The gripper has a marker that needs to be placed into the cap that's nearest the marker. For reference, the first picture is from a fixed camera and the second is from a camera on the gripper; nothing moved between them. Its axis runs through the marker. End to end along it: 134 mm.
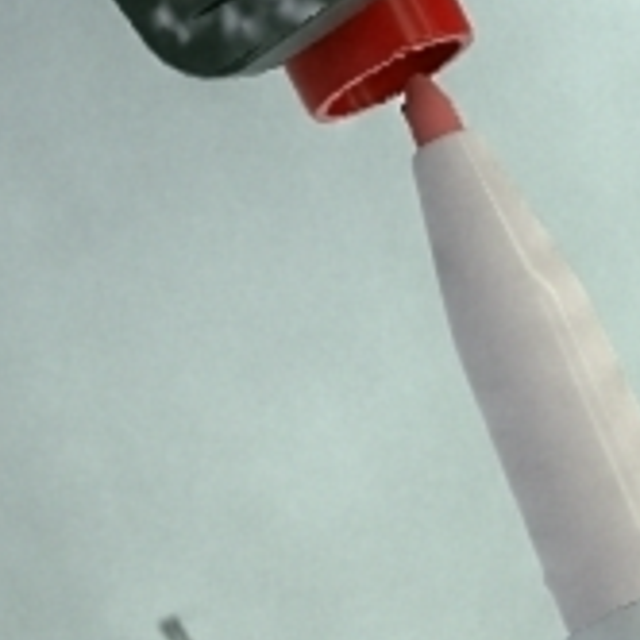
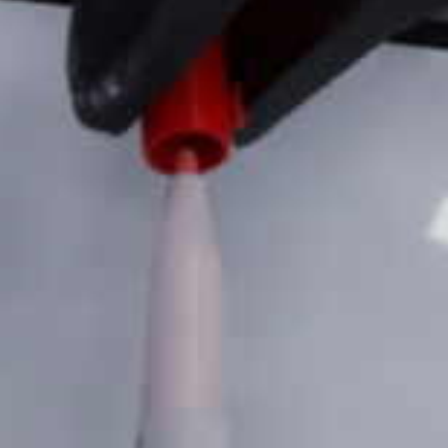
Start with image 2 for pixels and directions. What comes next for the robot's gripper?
Swing the marker's back end 5° right, pivoting on its leading end. Shift the marker 2 mm away from the camera. Then push it straight in.
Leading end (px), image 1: (414, 77)
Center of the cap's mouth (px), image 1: (393, 78)
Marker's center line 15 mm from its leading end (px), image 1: (518, 318)
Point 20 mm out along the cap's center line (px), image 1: (552, 389)
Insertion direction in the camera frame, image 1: [-0.46, -0.89, 0.02]
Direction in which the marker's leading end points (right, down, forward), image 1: [-0.39, -0.92, 0.06]
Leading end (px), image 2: (187, 149)
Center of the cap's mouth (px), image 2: (187, 153)
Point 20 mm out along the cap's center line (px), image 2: (199, 311)
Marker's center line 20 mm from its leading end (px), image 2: (184, 311)
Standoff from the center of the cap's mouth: 1 mm
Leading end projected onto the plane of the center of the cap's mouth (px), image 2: (186, 142)
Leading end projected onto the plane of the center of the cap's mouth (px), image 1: (407, 63)

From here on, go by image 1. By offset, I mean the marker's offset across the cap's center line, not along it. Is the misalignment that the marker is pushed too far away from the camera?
No

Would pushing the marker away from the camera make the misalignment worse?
No
